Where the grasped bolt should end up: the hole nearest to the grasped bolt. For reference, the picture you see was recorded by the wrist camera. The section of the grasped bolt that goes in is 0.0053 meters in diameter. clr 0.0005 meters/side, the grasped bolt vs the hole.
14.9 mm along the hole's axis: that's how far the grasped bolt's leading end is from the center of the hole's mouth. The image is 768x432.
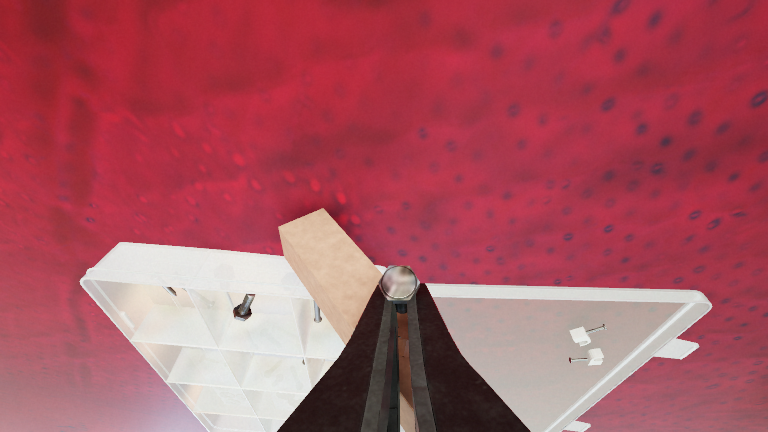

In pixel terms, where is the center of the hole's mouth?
(405, 348)
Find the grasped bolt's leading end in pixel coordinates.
(402, 306)
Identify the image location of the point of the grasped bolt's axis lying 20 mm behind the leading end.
(398, 282)
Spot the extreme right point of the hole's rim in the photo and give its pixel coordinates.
(414, 350)
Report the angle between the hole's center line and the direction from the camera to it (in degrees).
27 degrees
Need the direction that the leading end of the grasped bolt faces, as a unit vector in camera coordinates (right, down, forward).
[0.09, 0.54, 0.84]
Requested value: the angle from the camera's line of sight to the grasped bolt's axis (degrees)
19 degrees
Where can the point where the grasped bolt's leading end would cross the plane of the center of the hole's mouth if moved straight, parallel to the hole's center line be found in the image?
(398, 330)
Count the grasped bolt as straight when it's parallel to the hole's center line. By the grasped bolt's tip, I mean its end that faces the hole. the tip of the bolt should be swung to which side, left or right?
left
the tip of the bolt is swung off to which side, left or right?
right
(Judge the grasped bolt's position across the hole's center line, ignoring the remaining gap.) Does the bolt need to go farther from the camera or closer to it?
Closer to the camera, by 5.5 mm.
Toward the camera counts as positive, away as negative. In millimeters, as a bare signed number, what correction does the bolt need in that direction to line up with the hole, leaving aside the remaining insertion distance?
5.5
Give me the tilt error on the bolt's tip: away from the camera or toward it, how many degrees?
Away from the camera, 16°
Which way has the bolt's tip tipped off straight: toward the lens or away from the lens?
Away from the lens, by 16°.
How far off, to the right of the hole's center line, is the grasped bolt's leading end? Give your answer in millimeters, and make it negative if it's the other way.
-3.2
